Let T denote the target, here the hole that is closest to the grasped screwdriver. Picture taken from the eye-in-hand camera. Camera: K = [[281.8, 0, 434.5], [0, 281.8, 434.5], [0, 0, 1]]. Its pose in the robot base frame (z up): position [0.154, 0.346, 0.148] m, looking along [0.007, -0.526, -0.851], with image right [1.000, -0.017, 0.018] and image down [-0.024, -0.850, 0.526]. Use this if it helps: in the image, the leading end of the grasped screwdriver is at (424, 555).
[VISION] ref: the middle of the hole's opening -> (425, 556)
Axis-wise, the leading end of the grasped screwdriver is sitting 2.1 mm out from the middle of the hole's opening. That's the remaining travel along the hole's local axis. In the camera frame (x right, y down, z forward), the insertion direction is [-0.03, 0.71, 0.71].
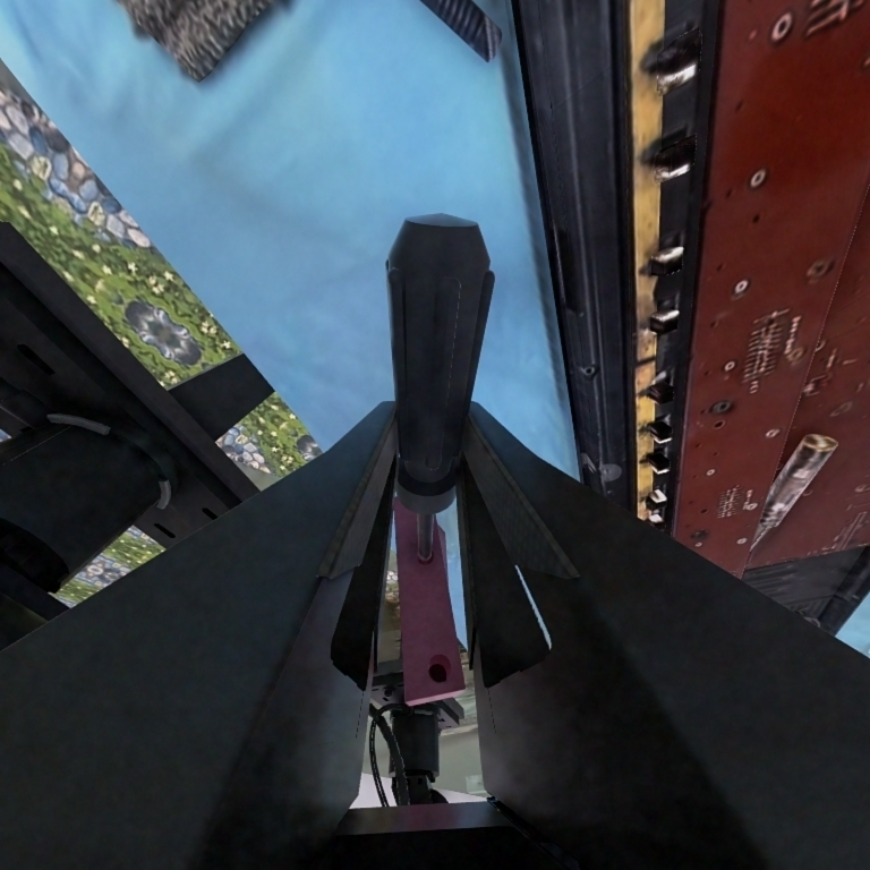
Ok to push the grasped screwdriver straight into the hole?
Yes. It's lined up and straight, so push it straight in.
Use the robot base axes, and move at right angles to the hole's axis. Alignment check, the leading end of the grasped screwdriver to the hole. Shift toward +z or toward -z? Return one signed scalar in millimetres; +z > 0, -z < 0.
0
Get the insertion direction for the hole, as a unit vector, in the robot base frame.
[-0.04, -0.97, -0.23]
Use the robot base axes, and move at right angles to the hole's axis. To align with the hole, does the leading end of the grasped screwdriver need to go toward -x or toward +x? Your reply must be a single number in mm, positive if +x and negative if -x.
0
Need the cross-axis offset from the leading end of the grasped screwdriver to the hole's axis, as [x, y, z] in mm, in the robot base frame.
[0.2, 0.1, -0.4]
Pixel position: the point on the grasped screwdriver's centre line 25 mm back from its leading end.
(426, 529)
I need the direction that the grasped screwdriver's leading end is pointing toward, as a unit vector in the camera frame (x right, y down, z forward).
[-0.05, 0.72, 0.69]
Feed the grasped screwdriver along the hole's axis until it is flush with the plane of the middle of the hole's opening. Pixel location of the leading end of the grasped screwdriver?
(424, 557)
